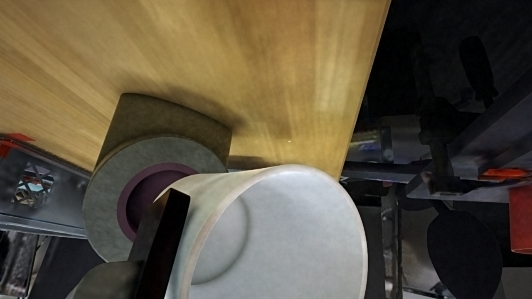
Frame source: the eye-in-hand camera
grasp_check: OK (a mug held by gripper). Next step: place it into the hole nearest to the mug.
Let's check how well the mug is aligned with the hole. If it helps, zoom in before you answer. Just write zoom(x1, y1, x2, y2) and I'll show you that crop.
zoom(70, 9, 360, 299)
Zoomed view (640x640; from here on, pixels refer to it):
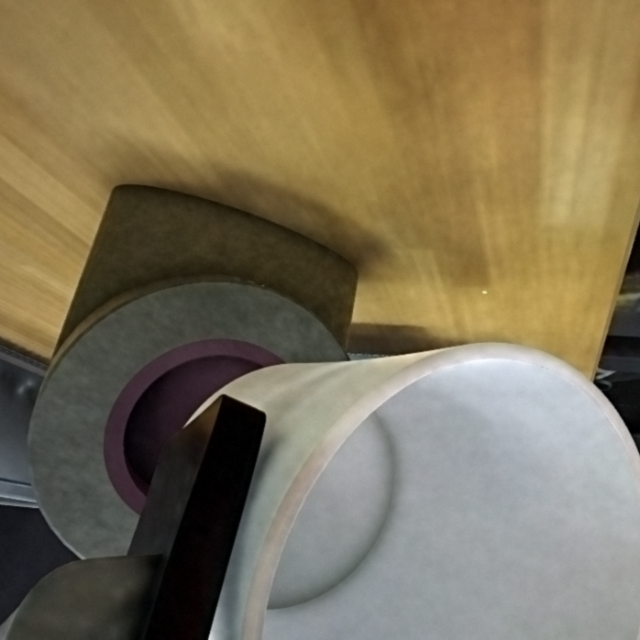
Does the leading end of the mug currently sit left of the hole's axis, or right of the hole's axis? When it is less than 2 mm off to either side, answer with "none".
Right
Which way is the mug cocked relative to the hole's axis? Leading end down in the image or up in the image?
Down
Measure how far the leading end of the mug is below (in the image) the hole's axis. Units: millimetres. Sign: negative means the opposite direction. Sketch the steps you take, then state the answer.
Leading end at (290, 486), hole at (215, 435)
Gap along the axis ≈ 96.9 mm
Pushed straight in, it lands at (223, 394)
Its miss has a component of 39.9 px up in the image
Scale that way ≈ 2.42 px/mm
Offset = 39.9 / 2.42 = 16.5 mm
Answer: -16.5
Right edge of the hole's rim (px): (296, 423)
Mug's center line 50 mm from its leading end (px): (382, 535)
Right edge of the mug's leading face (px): (397, 461)
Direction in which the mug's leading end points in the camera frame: [-0.55, 0.06, 0.84]
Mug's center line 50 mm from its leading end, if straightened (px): (364, 587)
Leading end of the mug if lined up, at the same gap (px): (278, 549)
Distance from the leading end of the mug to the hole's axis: 16.9 mm
